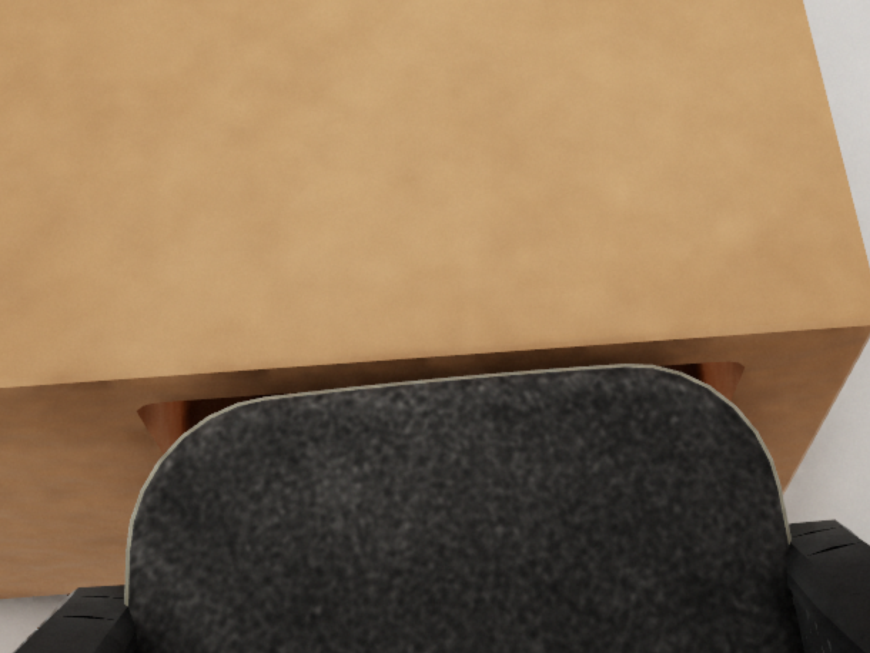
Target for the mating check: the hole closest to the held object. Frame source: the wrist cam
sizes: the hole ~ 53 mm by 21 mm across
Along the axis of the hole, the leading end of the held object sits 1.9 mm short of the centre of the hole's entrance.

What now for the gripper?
Tilt the held object's back end 3.7° toward the viewer, pivoting on its leading end. Shift the held object 9.1 mm away from the viewer. Then push it straight in.

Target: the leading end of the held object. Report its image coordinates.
[447, 407]

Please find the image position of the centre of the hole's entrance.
[446, 425]

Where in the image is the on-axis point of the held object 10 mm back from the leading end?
[457, 525]

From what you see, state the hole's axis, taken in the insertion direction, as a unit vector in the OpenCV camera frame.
[-0.08, -0.83, 0.55]

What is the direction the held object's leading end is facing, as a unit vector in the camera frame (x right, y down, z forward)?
[-0.10, -0.87, 0.49]

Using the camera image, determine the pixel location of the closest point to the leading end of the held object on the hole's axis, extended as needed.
[447, 444]

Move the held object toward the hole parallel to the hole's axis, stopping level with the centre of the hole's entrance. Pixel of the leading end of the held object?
[446, 387]

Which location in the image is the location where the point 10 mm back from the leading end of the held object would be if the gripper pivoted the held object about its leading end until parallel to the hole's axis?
[454, 523]
